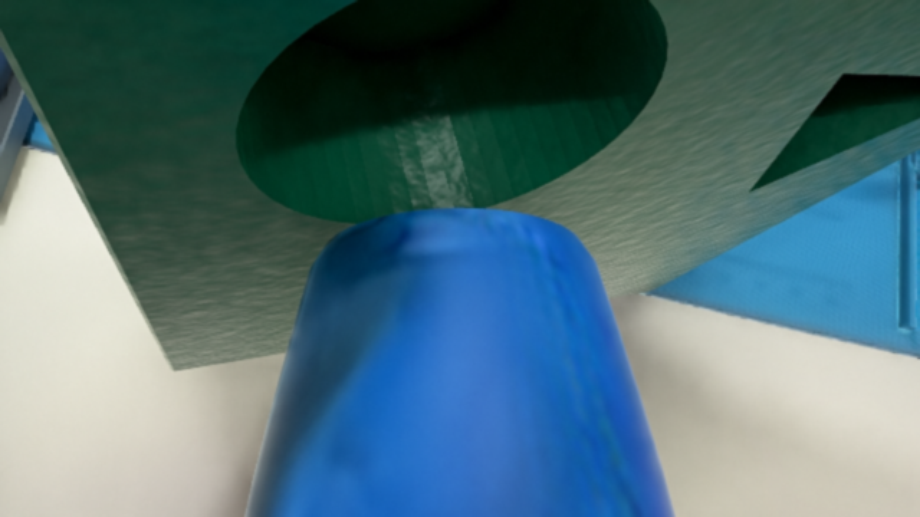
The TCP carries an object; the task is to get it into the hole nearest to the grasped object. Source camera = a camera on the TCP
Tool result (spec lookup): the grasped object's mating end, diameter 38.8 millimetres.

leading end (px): [453, 252]
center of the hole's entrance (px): [458, 133]
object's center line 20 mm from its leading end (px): [457, 441]
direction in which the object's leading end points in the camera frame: [-0.03, -0.94, 0.33]
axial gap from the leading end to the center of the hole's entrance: 7.4 mm
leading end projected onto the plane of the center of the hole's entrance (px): [437, 192]
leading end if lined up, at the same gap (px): [478, 203]

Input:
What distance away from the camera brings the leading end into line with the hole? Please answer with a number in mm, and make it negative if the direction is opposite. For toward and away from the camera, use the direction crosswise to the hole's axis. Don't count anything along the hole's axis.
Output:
-11.5

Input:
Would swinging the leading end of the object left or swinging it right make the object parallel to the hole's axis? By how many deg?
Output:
left, 12°

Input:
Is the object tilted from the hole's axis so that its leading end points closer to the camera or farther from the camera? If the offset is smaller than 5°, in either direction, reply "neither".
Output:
neither

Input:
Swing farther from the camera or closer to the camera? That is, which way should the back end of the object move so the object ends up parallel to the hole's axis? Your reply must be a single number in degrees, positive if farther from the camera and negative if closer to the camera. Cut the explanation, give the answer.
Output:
2
